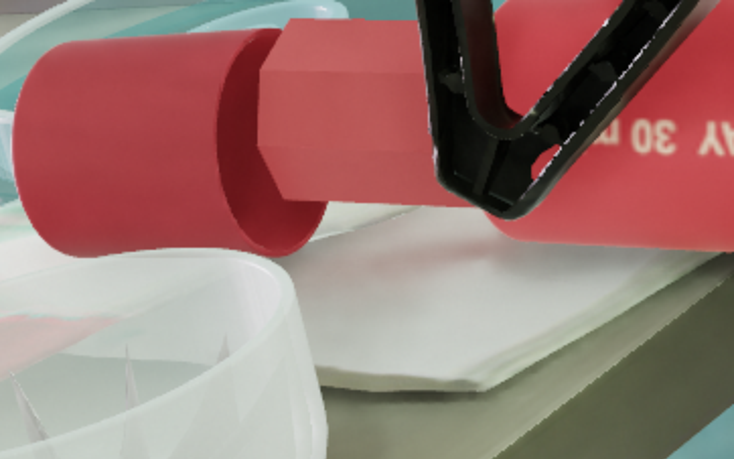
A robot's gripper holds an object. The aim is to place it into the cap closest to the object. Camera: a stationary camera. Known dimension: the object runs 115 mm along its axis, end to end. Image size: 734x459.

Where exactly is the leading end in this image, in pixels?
x=306, y=109

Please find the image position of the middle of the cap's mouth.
x=276, y=142

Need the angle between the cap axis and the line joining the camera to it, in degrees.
58

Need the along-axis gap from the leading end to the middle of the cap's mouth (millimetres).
4

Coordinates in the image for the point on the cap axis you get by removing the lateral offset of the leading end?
x=301, y=141

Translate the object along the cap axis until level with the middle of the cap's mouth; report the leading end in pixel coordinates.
x=281, y=110

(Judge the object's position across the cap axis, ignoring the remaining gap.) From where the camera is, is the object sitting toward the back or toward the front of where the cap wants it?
back

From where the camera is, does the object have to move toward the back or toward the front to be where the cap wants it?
front

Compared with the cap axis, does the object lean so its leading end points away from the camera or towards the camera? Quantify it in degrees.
0°

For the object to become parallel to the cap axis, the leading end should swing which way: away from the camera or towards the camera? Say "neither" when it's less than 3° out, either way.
neither

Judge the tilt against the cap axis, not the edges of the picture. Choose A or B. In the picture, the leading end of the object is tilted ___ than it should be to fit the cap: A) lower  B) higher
B

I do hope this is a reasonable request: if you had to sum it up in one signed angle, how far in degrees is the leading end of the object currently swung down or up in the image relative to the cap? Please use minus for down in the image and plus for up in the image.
+3°
